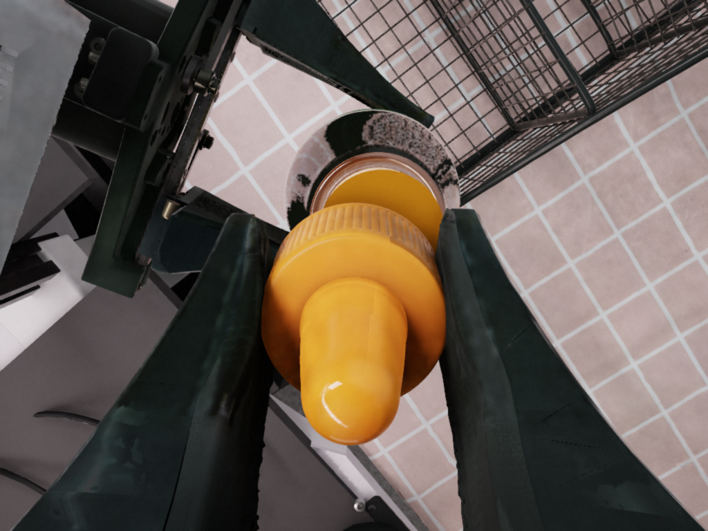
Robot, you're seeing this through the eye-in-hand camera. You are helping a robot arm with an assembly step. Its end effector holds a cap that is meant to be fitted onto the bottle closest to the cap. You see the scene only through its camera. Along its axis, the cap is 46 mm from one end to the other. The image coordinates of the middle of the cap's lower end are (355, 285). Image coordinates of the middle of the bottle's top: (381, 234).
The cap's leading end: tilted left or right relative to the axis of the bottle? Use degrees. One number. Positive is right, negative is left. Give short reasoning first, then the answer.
Leading end at (355, 285)
30 mm back along its center line: (351, 355)
If it were straight, that would be at (354, 336)
The difference has a component of 3.3 px left
At about 7.28 px/mm, that's 3.3 / 7.28 = 0.5 mm
Its tail end leans asin(0.5 / 30) = 1° that way, so its leading end points right
So: 1

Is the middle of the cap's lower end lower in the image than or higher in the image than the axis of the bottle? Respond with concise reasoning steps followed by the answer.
Leading end at (355, 285), bottle at (381, 234)
Gap along the axis ≈ 8.2 mm
Pushed straight on, it lands at (355, 276)
Its miss has a component of 42.1 px down in the image
Scale that way ≈ 4.9 px/mm
Offset = 42.1 / 4.9 = 8.6 mm
So: lower

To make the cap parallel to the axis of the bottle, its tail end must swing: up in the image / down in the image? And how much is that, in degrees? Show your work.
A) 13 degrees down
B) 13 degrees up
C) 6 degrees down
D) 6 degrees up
Leading end at (355, 285)
30 mm back along its center line: (351, 355)
If it were straight, that would be at (354, 336)
The difference has a component of 20.0 px down in the image
At about 6.94 px/mm, that's 20.0 / 6.94 = 2.9 mm
Its tail end leans asin(2.9 / 30) = 6° that way, so its leading end points up in the image
So: D

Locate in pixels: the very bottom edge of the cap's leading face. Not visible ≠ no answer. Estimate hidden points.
(355, 361)

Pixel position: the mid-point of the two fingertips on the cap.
(354, 246)

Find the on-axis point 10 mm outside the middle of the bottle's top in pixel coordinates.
(383, 241)

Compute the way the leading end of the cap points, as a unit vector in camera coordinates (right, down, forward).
[0.02, -0.29, 0.96]

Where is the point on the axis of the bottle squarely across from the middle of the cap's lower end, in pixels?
(383, 240)
